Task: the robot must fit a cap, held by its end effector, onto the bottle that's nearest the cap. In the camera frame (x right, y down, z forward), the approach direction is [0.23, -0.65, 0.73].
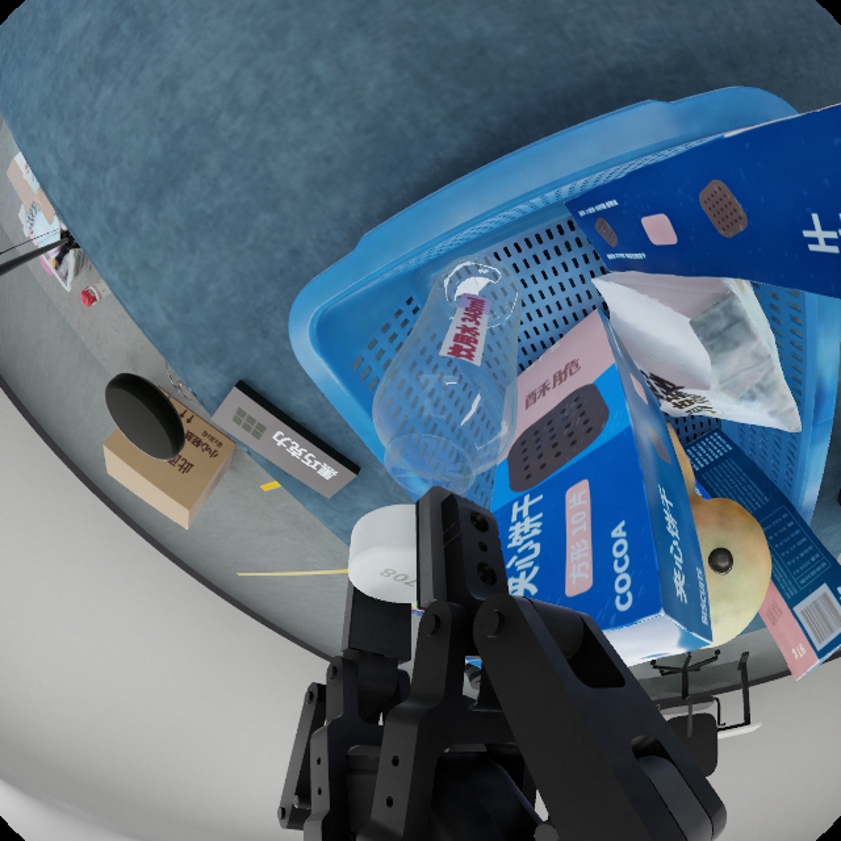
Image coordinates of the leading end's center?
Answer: [406, 536]
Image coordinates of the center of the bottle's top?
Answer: [424, 485]
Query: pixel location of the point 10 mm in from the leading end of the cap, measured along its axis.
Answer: [406, 562]
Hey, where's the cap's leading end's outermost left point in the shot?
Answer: [352, 530]
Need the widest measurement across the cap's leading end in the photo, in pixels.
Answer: 109 px
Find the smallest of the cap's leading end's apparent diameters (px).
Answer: 62 px
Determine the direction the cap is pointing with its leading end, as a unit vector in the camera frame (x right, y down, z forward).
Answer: [-0.02, -0.62, 0.79]
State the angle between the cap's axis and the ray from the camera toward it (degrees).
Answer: 55 degrees
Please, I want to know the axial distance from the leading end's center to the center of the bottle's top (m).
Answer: 0.0183 m
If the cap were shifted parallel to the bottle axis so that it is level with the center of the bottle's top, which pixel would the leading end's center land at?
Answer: [419, 494]
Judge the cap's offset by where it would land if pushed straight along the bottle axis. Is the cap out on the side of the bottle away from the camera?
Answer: Yes
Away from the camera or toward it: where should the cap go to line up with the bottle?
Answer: Toward it
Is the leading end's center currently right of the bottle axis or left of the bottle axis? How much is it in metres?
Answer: left, 0.0005 m
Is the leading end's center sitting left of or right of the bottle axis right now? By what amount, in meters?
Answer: left, 0.0005 m
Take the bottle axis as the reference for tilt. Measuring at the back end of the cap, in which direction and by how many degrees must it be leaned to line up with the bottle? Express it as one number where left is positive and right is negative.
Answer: +14°
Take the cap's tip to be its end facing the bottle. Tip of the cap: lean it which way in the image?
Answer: Right
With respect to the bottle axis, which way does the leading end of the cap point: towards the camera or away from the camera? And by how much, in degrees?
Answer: away, 6 degrees
